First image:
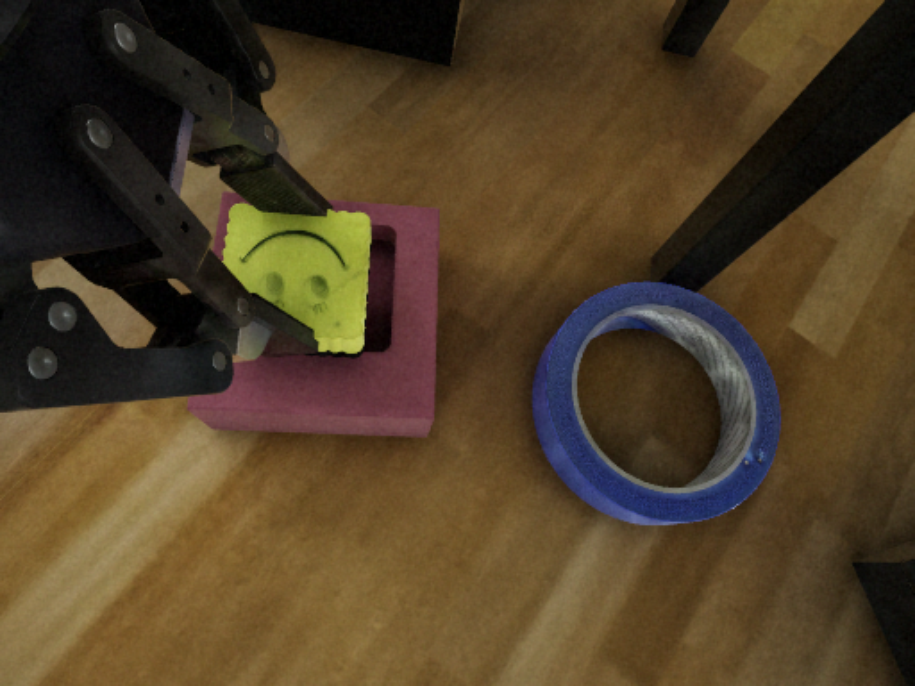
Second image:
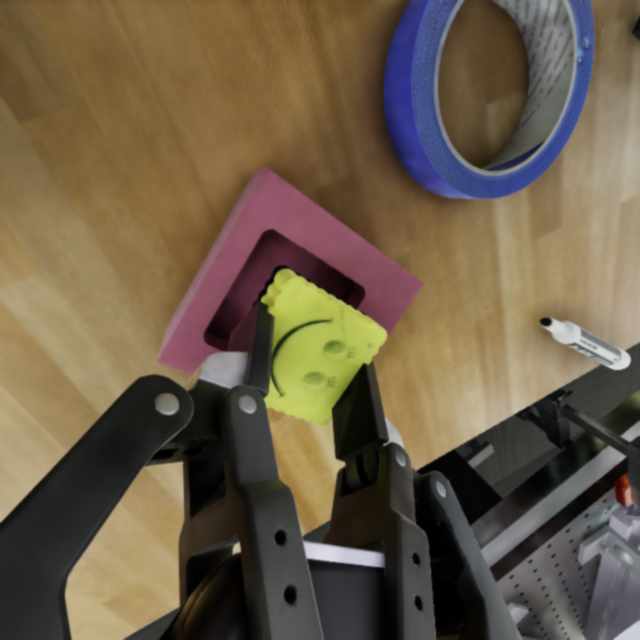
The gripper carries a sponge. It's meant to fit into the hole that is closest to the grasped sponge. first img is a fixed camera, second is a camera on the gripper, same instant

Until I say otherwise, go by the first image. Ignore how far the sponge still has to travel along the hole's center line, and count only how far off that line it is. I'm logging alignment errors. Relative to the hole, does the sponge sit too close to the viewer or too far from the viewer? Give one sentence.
It sits too close to the viewer.
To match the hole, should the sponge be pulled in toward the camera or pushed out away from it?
Pushed out
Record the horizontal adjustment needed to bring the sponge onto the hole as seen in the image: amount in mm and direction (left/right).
8.9 mm right
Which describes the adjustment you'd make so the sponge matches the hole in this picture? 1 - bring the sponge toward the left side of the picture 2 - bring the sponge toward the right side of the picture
2
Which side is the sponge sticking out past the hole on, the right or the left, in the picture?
left
